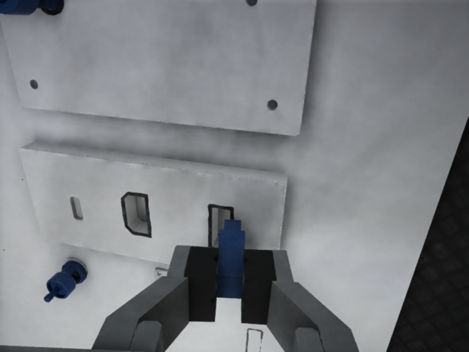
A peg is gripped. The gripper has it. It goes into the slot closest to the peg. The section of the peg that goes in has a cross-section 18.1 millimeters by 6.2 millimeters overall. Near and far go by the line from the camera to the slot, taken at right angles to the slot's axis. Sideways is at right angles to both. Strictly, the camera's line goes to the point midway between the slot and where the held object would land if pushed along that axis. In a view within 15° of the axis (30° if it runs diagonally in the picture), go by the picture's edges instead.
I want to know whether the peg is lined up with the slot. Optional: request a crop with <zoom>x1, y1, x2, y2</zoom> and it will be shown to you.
<zoom>150, 170, 280, 300</zoom>
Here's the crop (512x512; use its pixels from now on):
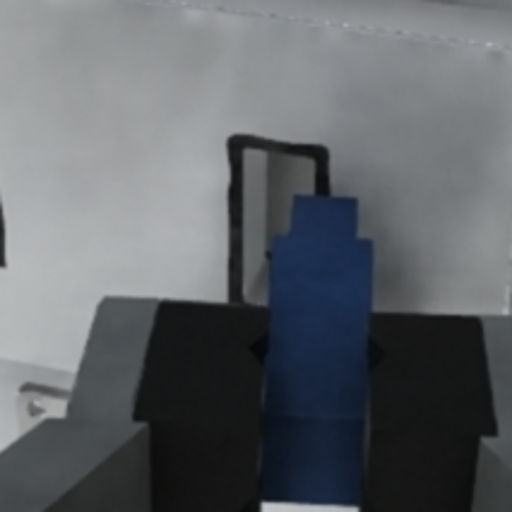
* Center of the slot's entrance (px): (277, 234)
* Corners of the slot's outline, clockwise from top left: (242, 147), (316, 159), (310, 318), (240, 305)
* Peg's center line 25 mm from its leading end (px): (311, 458)
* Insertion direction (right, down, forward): [0.24, -0.41, 0.88]
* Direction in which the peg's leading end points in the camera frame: [0.02, -0.43, 0.90]
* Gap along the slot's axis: 2.2 mm
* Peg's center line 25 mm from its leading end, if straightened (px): (247, 449)
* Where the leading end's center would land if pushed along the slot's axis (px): (326, 260)
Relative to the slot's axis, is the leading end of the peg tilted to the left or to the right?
Left
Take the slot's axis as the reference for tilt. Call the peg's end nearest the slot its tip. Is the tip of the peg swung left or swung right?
It's swung left.
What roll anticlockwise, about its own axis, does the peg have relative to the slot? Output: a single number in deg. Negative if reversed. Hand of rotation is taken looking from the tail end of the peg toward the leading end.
-0.4
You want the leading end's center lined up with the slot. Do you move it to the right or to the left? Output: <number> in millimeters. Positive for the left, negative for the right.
5.6
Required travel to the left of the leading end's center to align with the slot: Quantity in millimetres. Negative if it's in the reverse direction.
5.6
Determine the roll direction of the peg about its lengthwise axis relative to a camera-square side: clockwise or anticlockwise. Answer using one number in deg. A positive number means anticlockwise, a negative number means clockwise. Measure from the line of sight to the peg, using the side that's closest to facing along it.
0.1
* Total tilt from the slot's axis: 12.3 deg
